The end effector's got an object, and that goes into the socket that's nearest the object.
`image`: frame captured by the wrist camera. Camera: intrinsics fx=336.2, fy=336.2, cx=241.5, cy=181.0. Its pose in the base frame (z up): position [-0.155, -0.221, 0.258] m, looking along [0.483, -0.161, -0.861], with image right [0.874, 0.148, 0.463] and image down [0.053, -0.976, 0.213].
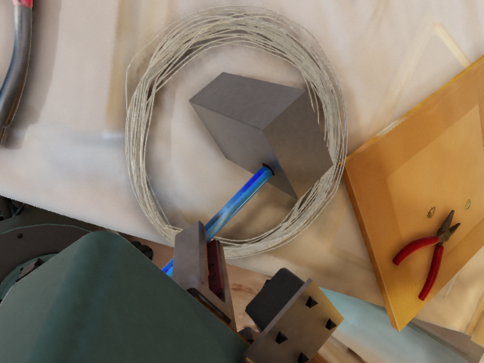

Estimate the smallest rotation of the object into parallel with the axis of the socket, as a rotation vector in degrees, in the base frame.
[1, -1, -2]
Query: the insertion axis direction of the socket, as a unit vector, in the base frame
[0.69, 0.72, 0.00]
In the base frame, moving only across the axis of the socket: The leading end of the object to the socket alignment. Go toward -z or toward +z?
-z
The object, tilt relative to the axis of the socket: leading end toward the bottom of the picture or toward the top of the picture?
up
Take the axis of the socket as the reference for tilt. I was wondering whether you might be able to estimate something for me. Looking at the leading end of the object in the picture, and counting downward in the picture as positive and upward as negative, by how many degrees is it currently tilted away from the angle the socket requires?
-2°
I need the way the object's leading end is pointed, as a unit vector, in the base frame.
[0.67, 0.74, -0.02]
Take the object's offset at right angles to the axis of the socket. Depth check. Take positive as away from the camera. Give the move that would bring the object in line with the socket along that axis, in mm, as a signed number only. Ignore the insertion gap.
+4
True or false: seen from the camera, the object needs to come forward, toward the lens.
False
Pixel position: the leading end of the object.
[268, 169]
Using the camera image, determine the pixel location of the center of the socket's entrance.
[268, 169]
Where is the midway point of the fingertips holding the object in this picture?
[199, 240]
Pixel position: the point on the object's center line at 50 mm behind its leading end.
[213, 225]
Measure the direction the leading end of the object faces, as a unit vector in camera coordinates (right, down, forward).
[0.69, -0.69, 0.22]
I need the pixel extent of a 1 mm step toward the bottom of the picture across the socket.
1.5
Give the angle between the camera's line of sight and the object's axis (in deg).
73°
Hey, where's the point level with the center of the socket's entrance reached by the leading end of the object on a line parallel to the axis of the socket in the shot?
[270, 168]
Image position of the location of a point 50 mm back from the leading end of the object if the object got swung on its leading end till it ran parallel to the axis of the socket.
[212, 223]
